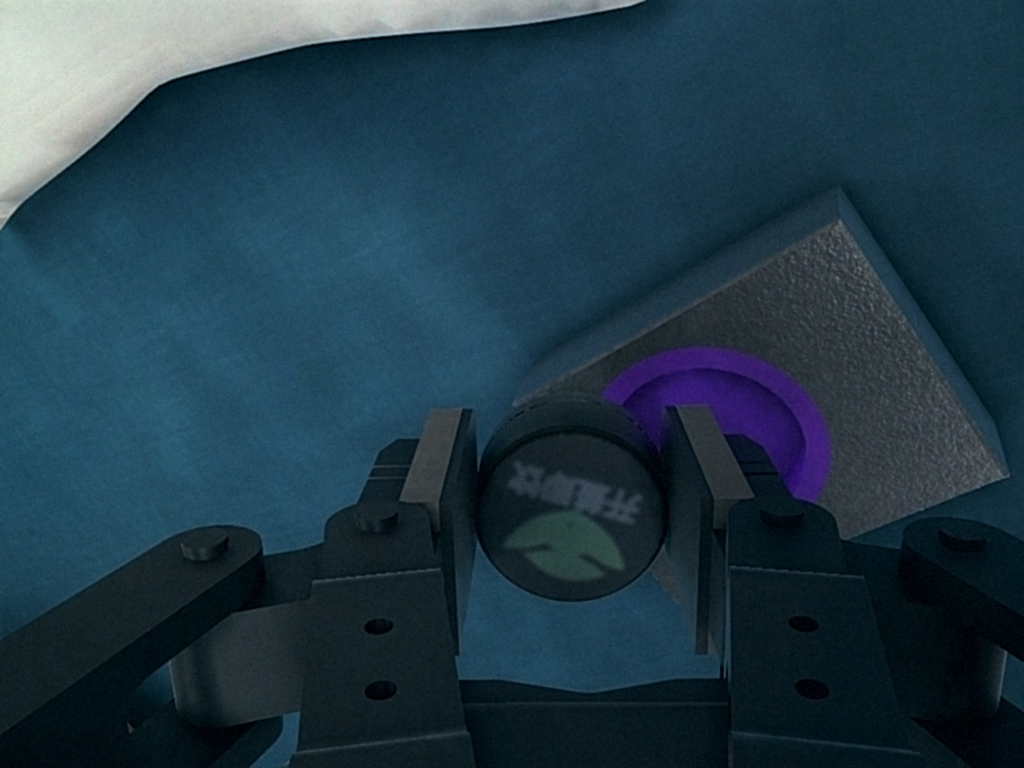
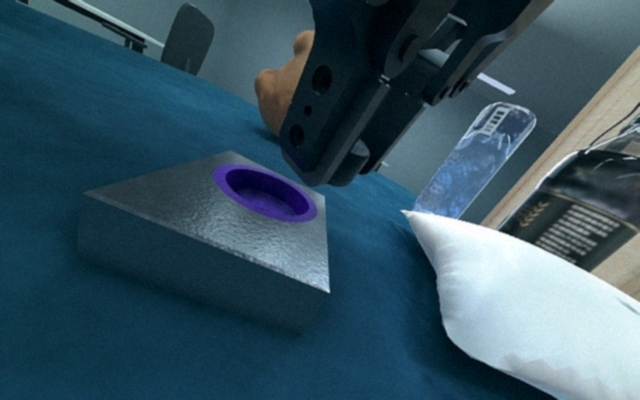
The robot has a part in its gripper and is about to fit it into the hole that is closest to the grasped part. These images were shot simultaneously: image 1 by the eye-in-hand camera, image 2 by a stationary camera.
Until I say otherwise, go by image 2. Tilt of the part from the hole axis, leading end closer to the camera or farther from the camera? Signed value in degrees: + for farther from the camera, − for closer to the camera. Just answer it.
16

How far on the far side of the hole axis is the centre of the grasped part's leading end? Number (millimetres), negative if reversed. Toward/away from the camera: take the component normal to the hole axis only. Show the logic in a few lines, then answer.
Image 2: leading end at (323, 163), hole at (270, 190)
Image 1: leading end at (570, 477), hole at (705, 452)
Let g be the gap along the axis, d the offset away from image 2's camera, and s the offset to the right in image 2
s ≈ 14.9 mm
In image 2 it looks 20.2 mm out along the axis: 0.93 g + 0.37 d - 0.04 s = 20.2
In image 1 it looks -20.8 mm across the axis (right is positive): -0.77 d - 0.64 s = -20.8
Solving: g = 16.5 mm, d = 14.6 mm
=> 14.6

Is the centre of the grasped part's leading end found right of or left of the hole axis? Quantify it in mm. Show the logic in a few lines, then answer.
Leading end at (323, 163), hole at (270, 190)
Gap along the axis ≈ 16.5 mm
Pushed straight in, it lands at (307, 194)
Its miss has a component of 34.6 px right
Scale that way ≈ 2.32 px/mm
Offset = 34.6 / 2.32 = 14.9 mm
=> 14.9 mm right
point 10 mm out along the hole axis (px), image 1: (700, 486)
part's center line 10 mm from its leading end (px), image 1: (570, 504)
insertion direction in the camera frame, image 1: [0.25, -0.50, 0.83]
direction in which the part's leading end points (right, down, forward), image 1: [0.05, -0.33, 0.94]
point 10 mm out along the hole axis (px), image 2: (280, 167)
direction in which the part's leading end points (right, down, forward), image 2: [-0.48, 0.68, 0.56]
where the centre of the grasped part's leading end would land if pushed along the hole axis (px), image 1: (589, 423)

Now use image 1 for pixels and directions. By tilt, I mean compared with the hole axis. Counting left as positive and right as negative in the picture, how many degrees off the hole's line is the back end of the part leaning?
-9°

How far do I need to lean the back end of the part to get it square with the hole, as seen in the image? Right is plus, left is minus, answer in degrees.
-9°
